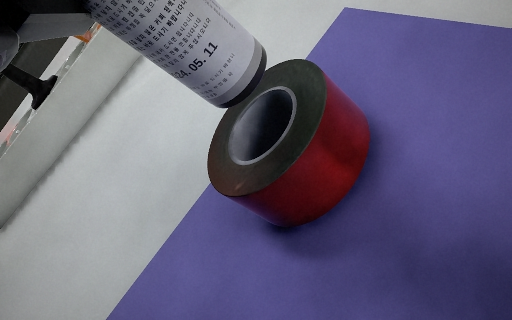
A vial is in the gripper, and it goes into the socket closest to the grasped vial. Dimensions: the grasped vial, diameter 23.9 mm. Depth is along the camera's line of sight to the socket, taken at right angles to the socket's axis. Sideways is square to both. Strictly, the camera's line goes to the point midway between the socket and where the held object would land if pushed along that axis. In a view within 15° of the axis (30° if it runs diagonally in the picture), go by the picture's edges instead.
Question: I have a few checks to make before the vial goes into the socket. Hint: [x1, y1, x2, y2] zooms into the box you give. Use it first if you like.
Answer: [130, 0, 380, 250]
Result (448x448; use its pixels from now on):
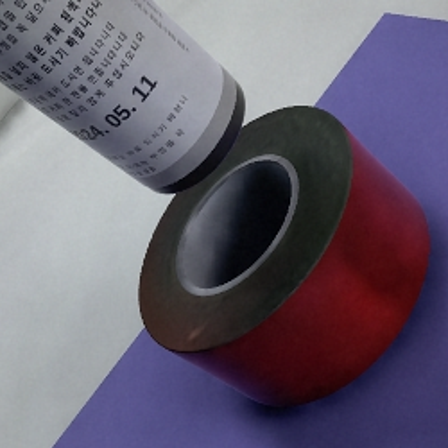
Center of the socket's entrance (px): [233, 223]
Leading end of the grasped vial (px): [196, 139]
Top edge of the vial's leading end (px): [239, 84]
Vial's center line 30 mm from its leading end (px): [62, 27]
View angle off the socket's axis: 58.0°
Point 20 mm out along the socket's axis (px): [153, 160]
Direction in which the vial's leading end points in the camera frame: [0.64, 0.43, 0.64]
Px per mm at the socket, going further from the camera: 2.9
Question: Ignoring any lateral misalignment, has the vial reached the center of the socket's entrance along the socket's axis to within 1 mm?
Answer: No
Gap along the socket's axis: 15 mm
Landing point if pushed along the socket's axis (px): [252, 185]
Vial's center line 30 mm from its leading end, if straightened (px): [59, 22]
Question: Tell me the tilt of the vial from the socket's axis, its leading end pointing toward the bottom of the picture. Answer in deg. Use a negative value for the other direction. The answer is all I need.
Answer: -0.8
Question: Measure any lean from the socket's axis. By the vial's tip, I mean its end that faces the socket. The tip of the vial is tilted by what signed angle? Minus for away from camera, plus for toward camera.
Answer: -5.3°
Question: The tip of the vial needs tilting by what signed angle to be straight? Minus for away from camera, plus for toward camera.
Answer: +5.3°
